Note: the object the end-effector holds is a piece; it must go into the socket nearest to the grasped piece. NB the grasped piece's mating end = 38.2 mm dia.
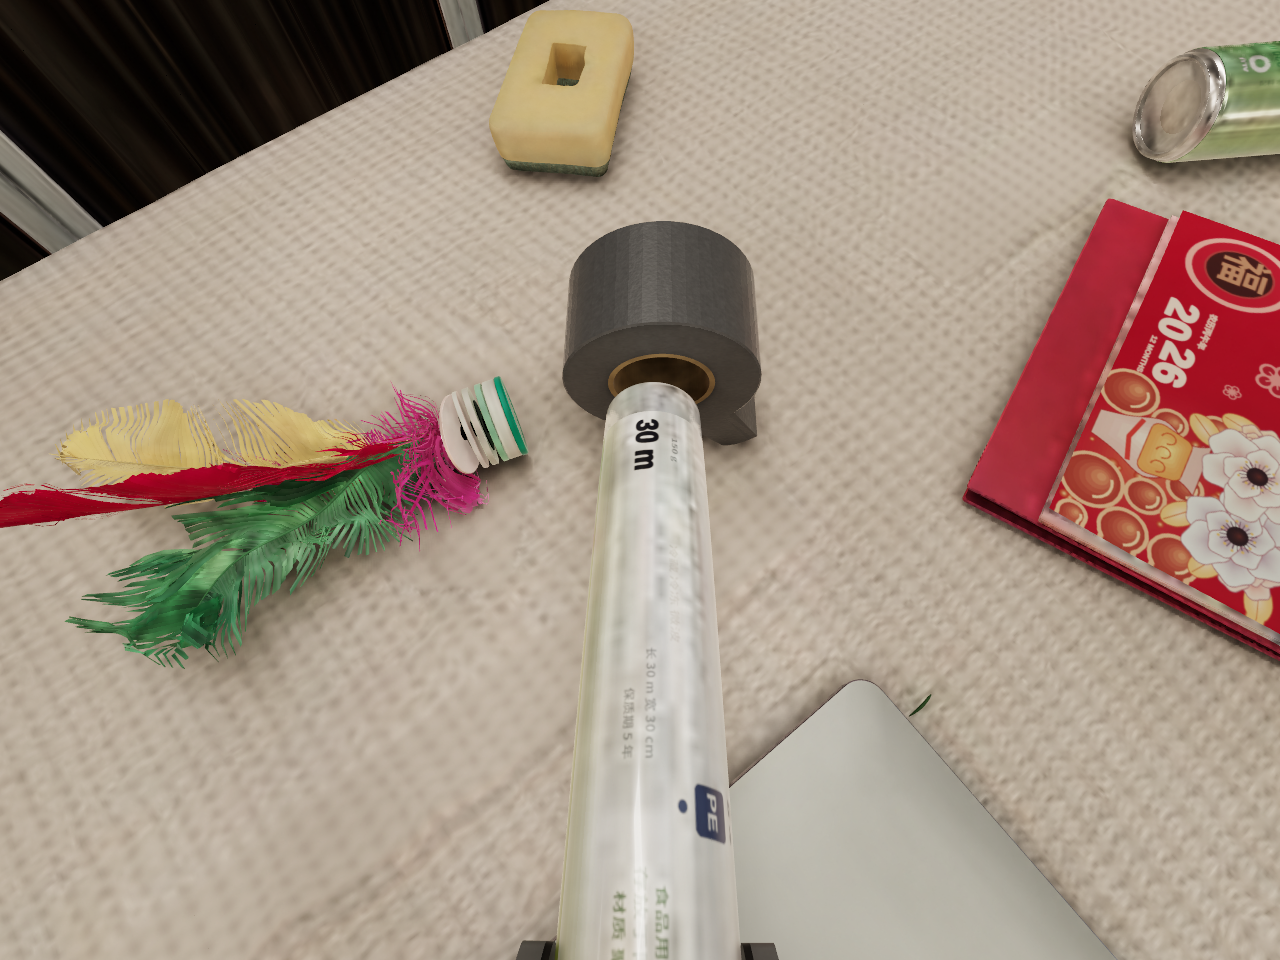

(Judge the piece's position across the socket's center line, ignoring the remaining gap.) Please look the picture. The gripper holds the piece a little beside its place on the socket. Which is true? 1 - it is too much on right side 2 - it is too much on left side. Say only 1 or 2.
2

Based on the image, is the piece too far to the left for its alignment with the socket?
Yes

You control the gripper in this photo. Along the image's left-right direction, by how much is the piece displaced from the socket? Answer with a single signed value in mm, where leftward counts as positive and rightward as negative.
+3 mm

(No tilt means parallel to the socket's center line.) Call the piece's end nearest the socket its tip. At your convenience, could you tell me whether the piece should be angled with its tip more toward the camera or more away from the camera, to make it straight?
Toward
